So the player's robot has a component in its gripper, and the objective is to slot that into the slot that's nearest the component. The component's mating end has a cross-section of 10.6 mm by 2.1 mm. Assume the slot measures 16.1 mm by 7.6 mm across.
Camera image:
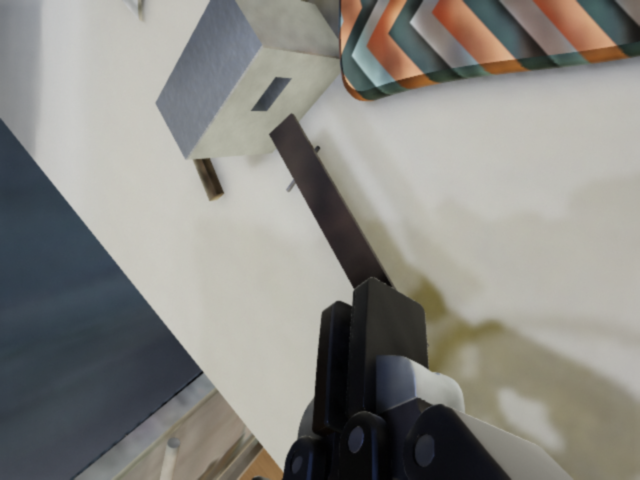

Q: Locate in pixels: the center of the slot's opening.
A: (271, 94)

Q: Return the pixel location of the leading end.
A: (281, 123)

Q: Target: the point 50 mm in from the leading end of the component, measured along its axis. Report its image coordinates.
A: (355, 252)

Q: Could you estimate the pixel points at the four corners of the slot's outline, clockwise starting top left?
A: (275, 76), (292, 78), (266, 111), (250, 110)

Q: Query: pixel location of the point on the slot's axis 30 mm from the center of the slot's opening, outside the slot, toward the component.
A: (314, 167)

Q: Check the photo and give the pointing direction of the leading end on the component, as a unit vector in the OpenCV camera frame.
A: [-0.48, -0.85, 0.23]

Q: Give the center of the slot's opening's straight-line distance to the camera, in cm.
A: 16.6 cm

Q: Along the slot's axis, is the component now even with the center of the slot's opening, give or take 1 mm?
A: No

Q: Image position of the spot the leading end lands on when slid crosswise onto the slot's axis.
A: (286, 119)

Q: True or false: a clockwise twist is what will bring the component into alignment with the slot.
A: False

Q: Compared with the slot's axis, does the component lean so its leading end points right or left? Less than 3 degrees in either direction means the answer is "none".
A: none

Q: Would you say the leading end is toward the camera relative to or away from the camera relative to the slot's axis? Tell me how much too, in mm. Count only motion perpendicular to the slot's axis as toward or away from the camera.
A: Away, 1 mm

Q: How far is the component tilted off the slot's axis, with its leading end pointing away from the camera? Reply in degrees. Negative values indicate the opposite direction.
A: 1

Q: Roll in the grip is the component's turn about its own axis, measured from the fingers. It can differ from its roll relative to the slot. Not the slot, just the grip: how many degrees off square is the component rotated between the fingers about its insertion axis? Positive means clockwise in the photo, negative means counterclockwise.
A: 18°
